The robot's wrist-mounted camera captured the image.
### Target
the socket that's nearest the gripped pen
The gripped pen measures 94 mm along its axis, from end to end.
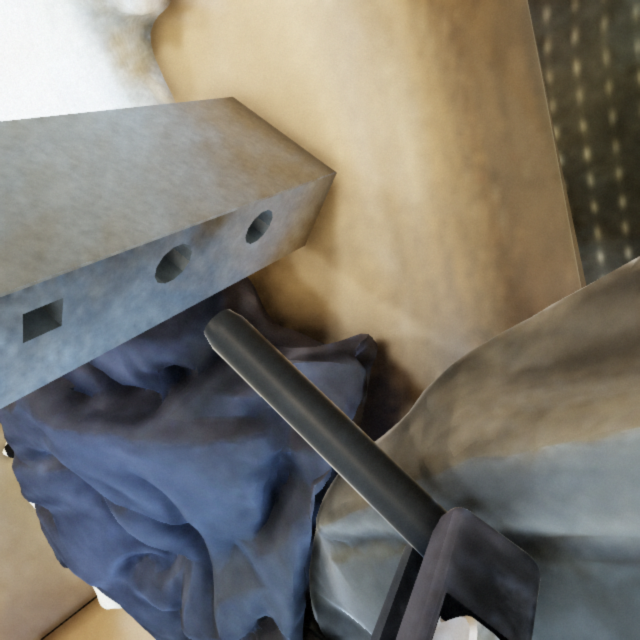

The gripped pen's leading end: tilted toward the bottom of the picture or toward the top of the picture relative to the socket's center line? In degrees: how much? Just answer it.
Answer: 3.7° up

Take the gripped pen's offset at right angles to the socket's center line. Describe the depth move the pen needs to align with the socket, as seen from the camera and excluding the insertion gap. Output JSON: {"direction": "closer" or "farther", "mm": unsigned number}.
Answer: {"direction": "closer", "mm": 2}

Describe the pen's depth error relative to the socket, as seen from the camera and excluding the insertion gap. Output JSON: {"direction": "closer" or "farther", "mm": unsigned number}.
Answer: {"direction": "farther", "mm": 2}
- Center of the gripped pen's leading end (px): (217, 322)
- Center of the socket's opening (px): (173, 264)
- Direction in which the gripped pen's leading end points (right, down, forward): [-0.72, -0.66, 0.22]
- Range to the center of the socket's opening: 13.5 cm
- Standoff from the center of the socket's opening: 19 mm
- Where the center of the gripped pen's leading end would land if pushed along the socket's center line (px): (165, 278)
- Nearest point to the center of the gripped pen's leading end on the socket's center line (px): (226, 307)
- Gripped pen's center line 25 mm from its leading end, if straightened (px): (290, 384)
